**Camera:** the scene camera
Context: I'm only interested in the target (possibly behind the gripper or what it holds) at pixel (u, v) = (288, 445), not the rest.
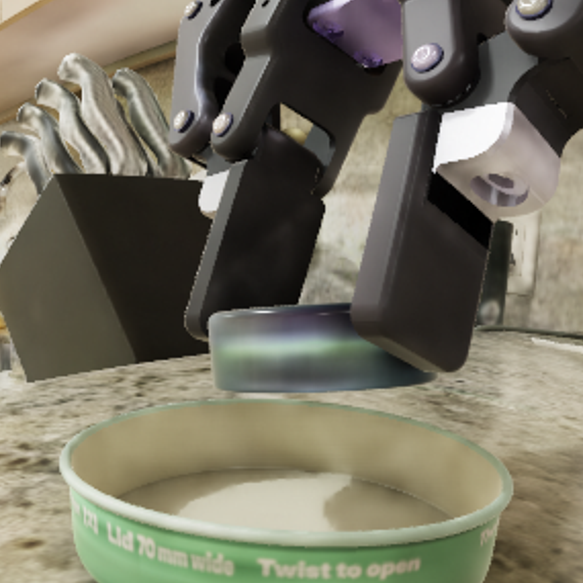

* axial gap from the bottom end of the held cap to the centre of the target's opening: 8.6 mm
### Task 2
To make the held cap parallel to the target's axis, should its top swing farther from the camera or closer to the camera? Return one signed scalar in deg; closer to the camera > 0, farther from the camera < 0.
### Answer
5
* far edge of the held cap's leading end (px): (325, 371)
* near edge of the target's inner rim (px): (274, 528)
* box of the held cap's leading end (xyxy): [213, 371, 439, 394]
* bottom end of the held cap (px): (326, 380)
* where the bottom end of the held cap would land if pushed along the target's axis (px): (323, 426)
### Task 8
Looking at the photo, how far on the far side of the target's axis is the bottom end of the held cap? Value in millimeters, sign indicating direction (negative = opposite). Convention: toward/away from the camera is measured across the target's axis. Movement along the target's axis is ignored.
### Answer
14.1
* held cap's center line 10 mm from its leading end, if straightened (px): (329, 325)
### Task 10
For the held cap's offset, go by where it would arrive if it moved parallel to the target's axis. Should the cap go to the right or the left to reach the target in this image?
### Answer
The left
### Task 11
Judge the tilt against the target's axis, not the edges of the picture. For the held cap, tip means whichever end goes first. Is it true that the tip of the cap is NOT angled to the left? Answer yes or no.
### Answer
yes
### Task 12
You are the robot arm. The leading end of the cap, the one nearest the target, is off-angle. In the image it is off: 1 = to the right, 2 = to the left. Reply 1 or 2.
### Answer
1
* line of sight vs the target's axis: 74 degrees
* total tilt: 8 degrees
